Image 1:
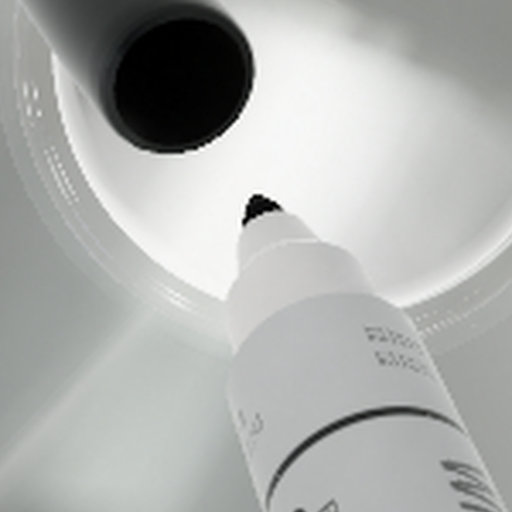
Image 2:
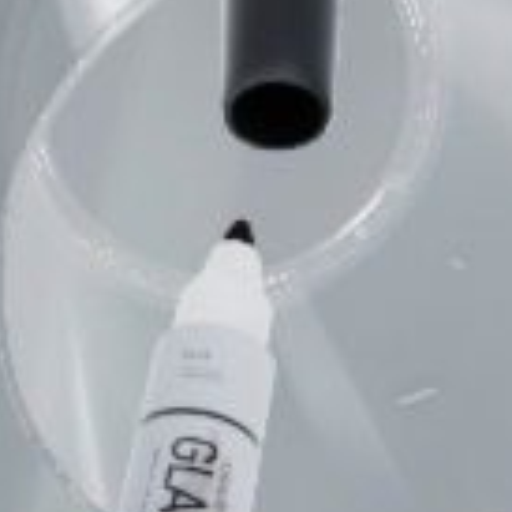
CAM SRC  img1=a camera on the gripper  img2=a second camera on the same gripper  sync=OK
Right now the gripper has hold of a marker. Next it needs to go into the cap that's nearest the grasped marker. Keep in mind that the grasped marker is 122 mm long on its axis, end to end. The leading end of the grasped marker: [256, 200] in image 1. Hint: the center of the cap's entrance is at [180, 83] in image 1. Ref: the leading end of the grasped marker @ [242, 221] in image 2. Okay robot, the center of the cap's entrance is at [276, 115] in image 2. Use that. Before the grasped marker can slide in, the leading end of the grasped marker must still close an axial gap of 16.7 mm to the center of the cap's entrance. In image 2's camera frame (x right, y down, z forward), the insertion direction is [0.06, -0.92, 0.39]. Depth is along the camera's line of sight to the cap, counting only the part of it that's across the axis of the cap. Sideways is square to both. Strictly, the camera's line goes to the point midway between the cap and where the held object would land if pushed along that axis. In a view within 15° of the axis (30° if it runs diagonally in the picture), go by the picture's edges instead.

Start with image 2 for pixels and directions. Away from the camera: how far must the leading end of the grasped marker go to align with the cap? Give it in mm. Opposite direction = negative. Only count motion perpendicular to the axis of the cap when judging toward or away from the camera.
-2.5

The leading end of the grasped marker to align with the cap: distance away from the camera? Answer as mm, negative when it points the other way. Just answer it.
-2.5

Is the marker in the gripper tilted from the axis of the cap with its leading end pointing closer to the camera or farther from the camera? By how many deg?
farther, 7°

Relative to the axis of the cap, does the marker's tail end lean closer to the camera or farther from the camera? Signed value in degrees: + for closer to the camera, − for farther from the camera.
7

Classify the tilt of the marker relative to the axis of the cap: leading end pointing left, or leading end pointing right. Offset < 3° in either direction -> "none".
right

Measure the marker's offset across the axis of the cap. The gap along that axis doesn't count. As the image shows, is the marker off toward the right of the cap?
No

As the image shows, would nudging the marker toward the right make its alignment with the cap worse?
No
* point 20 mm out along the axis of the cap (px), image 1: [252, 176]
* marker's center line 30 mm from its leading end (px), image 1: [345, 422]
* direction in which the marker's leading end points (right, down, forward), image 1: [-0.24, -0.56, 0.79]
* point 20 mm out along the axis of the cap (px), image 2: [272, 232]
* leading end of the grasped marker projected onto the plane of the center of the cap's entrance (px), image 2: [247, 126]
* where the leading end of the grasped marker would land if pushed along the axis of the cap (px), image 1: [197, 122]
